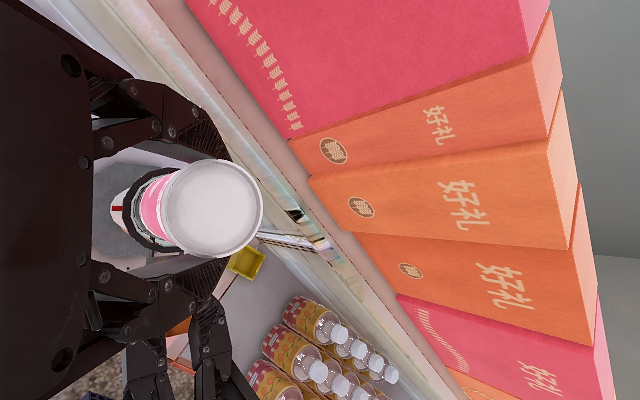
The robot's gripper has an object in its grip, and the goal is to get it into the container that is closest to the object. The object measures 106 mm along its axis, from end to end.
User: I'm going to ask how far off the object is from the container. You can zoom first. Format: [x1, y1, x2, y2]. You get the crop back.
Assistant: [100, 130, 240, 270]
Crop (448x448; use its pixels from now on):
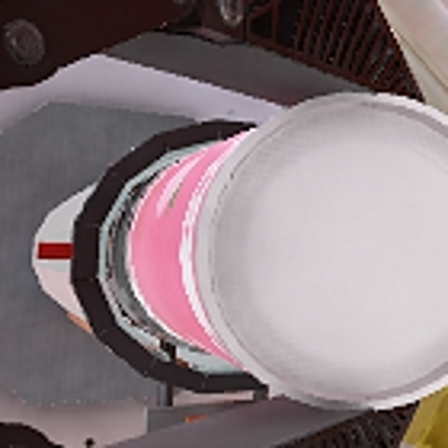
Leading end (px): (250, 247)
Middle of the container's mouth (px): (239, 256)
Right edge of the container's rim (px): (357, 256)
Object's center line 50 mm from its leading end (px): (298, 248)
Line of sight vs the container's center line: 12 deg
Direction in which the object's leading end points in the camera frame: [-0.63, 0.02, 0.77]
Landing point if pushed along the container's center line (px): (250, 247)

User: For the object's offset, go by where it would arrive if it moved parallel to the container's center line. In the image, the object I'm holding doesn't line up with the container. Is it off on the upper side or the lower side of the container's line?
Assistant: upper

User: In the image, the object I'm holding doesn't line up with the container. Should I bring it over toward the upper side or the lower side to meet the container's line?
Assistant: lower

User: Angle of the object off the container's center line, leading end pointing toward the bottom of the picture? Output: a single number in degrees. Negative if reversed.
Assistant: 0

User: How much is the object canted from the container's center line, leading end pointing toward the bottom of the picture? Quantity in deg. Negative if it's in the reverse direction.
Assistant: 0
